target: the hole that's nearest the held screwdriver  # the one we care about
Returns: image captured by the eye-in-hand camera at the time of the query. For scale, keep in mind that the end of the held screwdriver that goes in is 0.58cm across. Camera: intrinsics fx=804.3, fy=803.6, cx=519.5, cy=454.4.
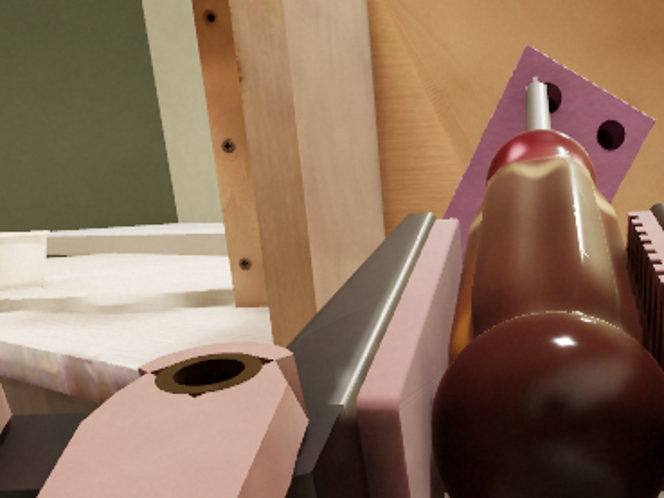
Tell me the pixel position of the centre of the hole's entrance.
(547, 98)
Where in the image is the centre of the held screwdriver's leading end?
(536, 86)
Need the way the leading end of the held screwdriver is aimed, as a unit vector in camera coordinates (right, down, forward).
[0.01, -0.56, 0.83]
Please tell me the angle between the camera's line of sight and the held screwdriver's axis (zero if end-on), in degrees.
9.2°
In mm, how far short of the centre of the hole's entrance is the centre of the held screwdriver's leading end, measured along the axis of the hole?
Unclear when looking along the axis: probably 10 to 38 mm. A side view would help.
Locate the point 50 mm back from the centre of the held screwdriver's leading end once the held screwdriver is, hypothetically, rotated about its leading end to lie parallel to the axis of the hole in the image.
(538, 59)
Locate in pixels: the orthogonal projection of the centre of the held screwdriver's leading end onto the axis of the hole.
(548, 92)
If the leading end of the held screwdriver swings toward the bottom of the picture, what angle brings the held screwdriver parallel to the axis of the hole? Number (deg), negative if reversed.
15.8
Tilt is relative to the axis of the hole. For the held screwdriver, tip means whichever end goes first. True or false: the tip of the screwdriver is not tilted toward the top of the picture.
False
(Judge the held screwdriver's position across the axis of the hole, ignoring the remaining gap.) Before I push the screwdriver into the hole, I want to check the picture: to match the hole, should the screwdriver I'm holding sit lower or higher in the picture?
lower
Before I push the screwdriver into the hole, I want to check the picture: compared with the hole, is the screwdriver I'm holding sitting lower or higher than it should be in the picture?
higher
